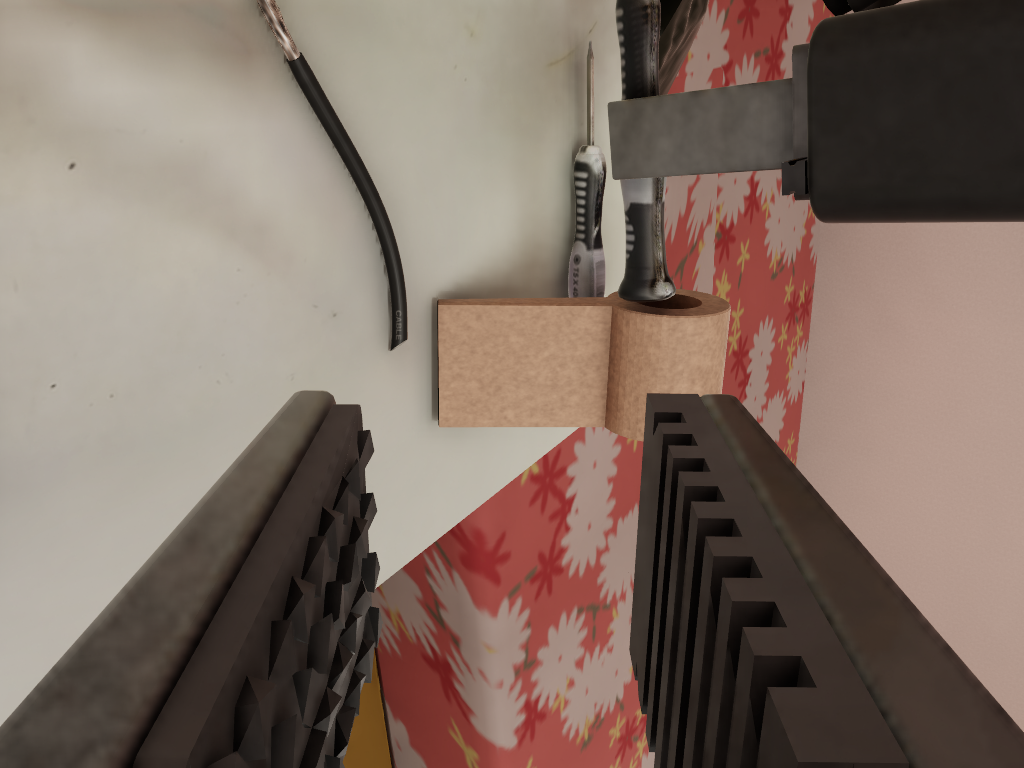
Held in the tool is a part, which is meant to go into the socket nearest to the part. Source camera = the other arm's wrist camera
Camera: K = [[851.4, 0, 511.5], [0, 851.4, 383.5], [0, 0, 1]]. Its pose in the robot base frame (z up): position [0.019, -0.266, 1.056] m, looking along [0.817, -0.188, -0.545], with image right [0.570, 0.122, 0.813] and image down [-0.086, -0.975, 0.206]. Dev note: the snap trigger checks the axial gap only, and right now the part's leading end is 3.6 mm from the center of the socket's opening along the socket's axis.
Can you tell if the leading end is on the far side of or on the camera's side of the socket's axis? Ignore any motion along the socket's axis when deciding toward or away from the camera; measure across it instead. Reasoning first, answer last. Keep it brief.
Leading end at (647, 298), socket at (667, 300)
Gap along the axis ≈ 3.6 mm
Pushed straight in, it lands at (646, 308)
Its miss has a component of 8.9 px towards the camera
Scale that way ≈ 0.66 px/mm
Offset = 8.9 / 0.66 = 13.5 mm
Answer: Camera's side
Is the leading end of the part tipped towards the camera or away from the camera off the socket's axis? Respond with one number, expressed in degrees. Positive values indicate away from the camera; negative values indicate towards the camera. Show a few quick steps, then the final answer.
If it were straight, the part would be seen about 77° from end-on
It's seen about 79° from end-on
Its tail end leans 79 - 77 = 2° away from the camera, so its leading end points towards the camera
Answer: -2
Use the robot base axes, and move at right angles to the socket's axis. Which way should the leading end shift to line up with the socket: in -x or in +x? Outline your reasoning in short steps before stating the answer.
Move right ≈ 7.2 mm, along [0.42, 0.07, 0.90]
Move away from the camera ≈ 13.5 mm, along [0.89, 0.16, -0.43]
x: 7.2 × 0.42 + 13.5 × 0.89 = 15.0 mm
Answer: +x
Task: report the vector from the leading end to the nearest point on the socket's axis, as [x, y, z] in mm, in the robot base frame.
[15.0, 2.7, 0.7]
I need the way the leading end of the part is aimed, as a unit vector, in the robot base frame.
[0.19, -0.98, 0.11]
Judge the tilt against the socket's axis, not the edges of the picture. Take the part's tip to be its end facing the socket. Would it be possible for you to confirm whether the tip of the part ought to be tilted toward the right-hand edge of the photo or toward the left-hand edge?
It ought to be tilted toward the left-hand edge.
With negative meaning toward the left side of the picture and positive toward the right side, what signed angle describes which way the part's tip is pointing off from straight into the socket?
+6°
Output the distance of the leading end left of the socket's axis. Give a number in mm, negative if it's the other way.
+7.2
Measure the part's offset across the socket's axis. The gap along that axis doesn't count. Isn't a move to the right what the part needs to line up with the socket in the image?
Yes
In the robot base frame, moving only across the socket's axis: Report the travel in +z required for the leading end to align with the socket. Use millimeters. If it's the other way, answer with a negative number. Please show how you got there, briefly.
Move right ≈ 7.2 mm, along [0.42, 0.07, 0.90]
Move away from the camera ≈ 13.5 mm, along [0.89, 0.16, -0.43]
z: 7.2 × 0.9 + 13.5 × -0.43 = 0.7 mm
Answer: +0.7
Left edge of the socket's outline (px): (633, 298)
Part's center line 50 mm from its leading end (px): (641, 146)
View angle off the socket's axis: 77°
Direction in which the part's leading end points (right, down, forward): [0.08, 0.96, 0.28]
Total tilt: 6°
